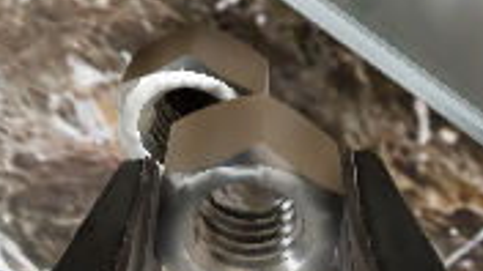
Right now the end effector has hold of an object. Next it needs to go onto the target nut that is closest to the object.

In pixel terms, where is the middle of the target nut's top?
(189, 131)
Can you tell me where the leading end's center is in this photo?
(248, 165)
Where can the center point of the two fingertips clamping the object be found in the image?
(247, 196)
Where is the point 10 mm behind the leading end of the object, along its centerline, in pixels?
(247, 220)
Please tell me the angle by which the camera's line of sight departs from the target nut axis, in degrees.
40.2
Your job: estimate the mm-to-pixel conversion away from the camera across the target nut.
5.2
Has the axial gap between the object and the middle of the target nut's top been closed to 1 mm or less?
No
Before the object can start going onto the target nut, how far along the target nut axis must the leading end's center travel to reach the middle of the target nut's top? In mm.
8 mm
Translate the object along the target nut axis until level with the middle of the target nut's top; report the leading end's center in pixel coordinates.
(254, 128)
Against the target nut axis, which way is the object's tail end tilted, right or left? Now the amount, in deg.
5.6° right
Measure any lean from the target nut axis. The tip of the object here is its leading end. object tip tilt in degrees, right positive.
-5.6
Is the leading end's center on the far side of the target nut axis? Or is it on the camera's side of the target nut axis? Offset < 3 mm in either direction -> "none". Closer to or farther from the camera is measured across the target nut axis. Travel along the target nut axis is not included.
Camera's side
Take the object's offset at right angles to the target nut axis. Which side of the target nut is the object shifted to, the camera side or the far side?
The camera side, 4 mm.
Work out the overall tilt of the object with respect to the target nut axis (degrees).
5.6
